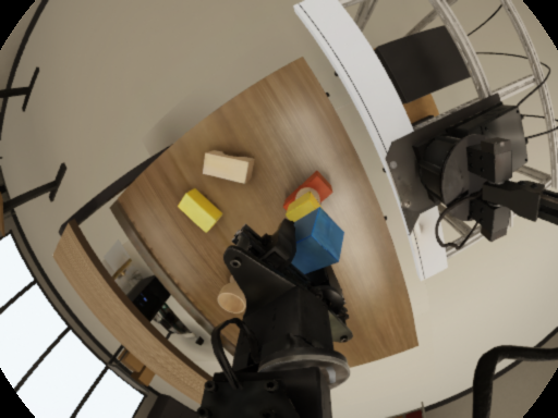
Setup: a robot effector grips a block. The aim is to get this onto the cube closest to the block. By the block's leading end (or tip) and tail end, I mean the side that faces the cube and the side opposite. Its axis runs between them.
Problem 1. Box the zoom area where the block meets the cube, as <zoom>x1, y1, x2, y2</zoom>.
<zoom>250, 150, 380, 280</zoom>
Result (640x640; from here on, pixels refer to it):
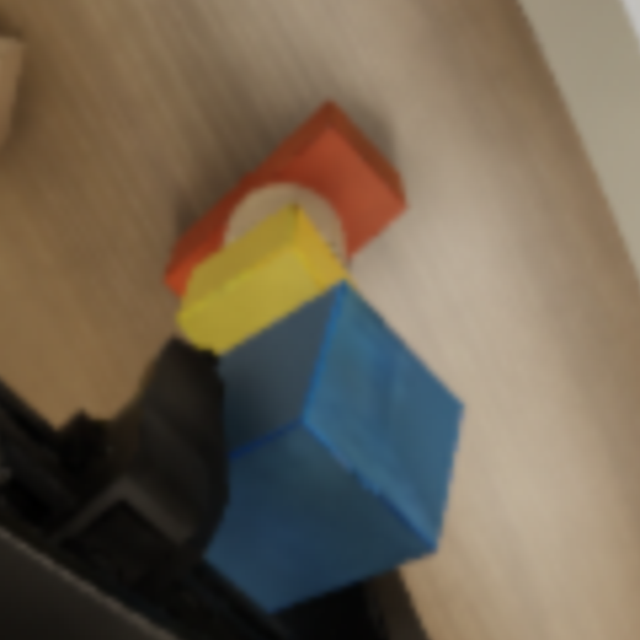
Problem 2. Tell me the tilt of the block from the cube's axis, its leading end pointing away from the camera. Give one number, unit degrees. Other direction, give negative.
-18
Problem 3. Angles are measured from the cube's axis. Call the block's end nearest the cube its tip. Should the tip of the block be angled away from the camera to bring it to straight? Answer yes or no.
yes
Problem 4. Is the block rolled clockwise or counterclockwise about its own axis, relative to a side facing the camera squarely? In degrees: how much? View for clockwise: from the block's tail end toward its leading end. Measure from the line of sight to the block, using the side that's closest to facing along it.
32° clockwise
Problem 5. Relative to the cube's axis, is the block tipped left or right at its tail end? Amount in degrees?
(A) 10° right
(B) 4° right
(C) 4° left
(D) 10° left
D
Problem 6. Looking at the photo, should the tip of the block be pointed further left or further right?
It should be pointed further left.
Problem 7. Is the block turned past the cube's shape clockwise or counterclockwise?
counterclockwise
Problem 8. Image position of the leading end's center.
[269, 417]
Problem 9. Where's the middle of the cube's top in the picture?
[272, 337]
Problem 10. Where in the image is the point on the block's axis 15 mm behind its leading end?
[245, 481]
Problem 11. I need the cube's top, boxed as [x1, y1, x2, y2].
[171, 240, 373, 427]
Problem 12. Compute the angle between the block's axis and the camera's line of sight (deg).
47
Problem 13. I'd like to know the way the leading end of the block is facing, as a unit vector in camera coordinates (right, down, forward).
[0.33, -0.60, 0.73]
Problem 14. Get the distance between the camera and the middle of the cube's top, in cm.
22.1 cm
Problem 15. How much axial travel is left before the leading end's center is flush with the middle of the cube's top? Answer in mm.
Hard to tell from this far: roughly 20 to 43 mm. A closer look would settle it.
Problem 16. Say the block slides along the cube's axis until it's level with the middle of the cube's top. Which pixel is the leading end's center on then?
[279, 326]
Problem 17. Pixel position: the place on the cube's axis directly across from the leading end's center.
[261, 430]
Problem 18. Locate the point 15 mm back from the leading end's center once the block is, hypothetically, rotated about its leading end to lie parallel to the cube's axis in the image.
[264, 462]
